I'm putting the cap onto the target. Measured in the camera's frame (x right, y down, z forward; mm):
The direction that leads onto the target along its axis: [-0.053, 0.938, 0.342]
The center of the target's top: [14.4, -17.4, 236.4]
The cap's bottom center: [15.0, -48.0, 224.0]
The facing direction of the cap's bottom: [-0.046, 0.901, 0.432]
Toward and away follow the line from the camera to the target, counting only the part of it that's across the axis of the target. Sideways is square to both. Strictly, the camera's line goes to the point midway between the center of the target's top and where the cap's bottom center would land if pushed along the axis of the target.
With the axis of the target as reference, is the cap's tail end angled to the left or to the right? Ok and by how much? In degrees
0 deg

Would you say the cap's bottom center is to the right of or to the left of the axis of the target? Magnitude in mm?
Left, 1.0 mm

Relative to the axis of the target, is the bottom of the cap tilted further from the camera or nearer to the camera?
Further

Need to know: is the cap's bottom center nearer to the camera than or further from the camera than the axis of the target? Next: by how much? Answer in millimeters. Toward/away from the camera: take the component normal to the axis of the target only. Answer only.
Nearer, 1.2 mm
